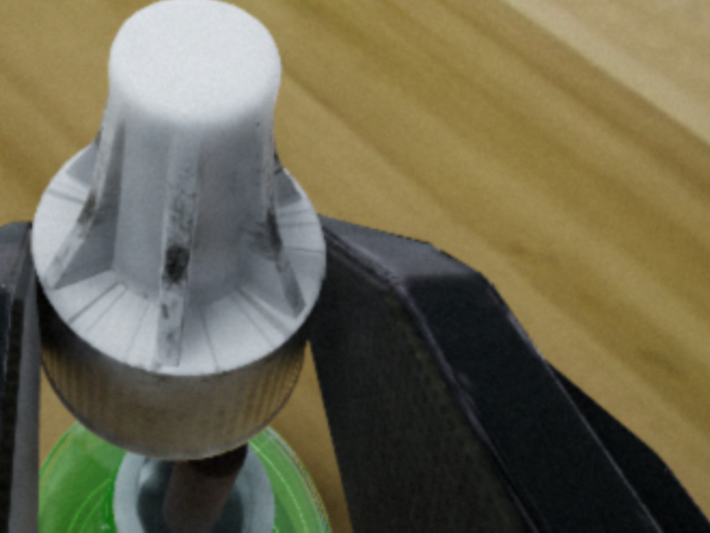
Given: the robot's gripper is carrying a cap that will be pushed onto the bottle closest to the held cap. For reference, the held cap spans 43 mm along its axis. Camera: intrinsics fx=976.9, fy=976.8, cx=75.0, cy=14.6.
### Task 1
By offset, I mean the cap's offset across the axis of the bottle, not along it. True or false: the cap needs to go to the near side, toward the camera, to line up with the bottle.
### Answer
True

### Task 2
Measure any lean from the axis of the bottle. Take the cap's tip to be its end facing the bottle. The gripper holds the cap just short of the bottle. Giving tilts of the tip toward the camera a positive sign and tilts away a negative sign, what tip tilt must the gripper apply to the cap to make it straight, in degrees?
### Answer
-5.9°

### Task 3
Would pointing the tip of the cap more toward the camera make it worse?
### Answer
Yes

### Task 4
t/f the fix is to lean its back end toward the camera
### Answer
true

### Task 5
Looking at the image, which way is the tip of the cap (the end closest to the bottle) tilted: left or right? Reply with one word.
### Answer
right

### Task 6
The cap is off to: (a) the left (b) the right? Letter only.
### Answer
a

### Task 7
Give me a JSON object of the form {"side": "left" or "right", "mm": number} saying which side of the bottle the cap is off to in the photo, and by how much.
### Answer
{"side": "left", "mm": 7.8}

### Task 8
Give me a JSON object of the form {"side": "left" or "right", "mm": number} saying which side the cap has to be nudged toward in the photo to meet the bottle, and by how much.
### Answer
{"side": "right", "mm": 7.8}
